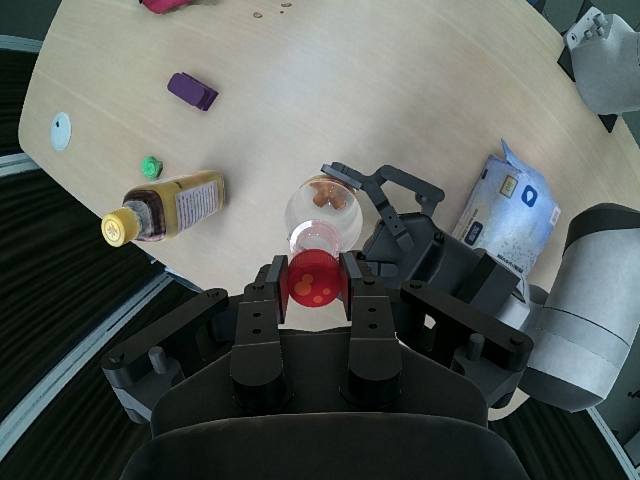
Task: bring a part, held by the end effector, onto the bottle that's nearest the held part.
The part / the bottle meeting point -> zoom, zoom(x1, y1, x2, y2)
zoom(250, 210, 370, 330)
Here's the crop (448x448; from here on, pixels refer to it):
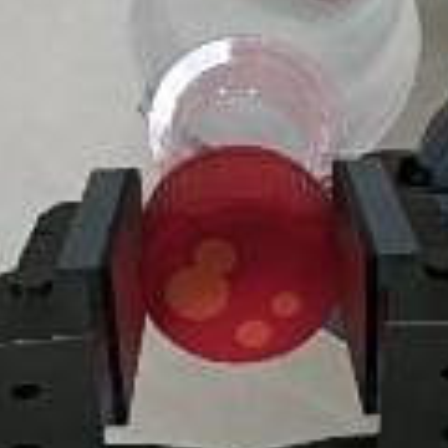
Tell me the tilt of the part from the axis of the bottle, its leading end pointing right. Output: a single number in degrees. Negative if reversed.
-7
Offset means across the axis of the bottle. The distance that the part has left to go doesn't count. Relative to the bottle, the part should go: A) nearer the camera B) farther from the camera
A
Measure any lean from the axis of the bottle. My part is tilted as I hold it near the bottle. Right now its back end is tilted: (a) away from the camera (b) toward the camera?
a
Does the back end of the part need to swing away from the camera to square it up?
No
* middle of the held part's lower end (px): (238, 231)
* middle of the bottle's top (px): (238, 166)
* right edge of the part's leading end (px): (331, 244)
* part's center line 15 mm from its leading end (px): (241, 284)
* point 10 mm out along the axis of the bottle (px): (232, 191)
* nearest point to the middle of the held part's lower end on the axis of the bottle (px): (236, 173)
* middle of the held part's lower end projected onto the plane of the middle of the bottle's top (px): (239, 222)
